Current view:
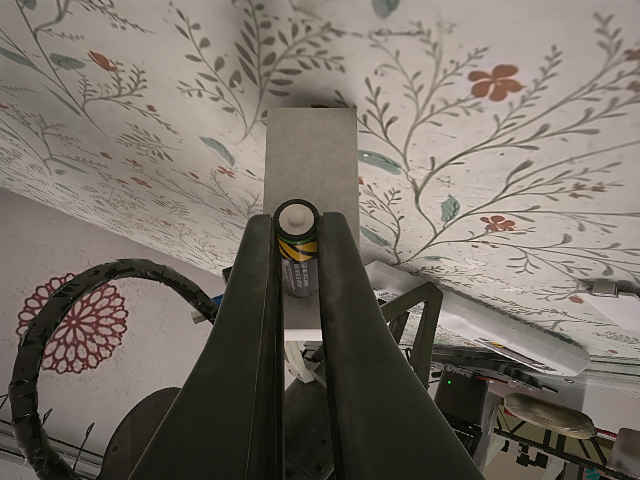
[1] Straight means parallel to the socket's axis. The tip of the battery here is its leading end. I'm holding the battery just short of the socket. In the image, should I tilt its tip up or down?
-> Up

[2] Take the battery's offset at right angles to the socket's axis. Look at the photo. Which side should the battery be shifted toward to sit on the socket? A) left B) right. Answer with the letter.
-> A

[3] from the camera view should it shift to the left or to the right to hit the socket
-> to the left

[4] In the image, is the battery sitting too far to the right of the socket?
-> Yes

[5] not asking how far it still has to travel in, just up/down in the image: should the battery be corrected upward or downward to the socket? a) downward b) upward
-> b
